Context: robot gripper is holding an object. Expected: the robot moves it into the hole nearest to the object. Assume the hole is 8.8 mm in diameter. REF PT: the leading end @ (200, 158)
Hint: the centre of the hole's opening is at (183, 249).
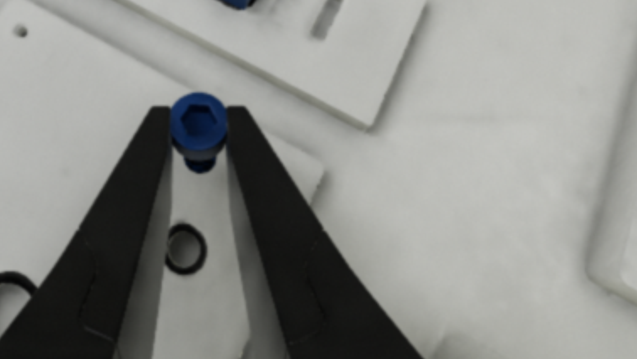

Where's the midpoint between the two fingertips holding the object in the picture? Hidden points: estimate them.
(192, 122)
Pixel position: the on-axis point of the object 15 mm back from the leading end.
(199, 139)
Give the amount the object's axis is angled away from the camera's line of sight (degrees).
16 degrees
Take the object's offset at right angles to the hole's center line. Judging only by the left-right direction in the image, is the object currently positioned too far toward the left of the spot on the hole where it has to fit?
No
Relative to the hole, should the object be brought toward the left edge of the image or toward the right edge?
It should be brought toward the left edge.
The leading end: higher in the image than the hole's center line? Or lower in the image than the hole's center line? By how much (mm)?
Higher, 21 mm
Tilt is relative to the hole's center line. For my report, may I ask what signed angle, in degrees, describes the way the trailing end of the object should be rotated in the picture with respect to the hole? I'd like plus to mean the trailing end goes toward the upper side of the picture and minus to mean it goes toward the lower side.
-8°
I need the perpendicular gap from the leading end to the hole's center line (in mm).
22 mm
